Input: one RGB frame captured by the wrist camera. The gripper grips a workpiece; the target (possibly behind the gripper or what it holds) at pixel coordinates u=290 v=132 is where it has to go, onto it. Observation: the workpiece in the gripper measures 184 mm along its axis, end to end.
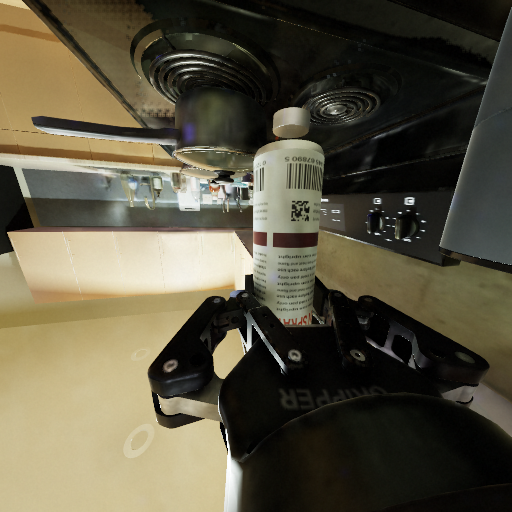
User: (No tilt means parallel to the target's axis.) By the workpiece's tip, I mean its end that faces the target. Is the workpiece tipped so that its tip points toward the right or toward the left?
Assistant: Its tip points toward the left.

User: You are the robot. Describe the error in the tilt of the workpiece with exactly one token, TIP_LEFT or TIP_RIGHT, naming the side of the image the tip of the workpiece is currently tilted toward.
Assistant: TIP_LEFT
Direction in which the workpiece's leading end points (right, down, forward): [0.01, -0.98, -0.20]
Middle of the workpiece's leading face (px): [288, 153]
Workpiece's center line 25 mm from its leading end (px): [286, 188]
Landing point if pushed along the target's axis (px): [289, 133]
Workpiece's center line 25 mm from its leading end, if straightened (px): [285, 188]

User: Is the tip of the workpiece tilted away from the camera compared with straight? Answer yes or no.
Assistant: yes

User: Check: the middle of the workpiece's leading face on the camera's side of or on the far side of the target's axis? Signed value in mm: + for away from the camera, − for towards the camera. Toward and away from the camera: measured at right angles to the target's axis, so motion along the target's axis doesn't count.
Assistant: 3
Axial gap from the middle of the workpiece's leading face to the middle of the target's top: 13 mm
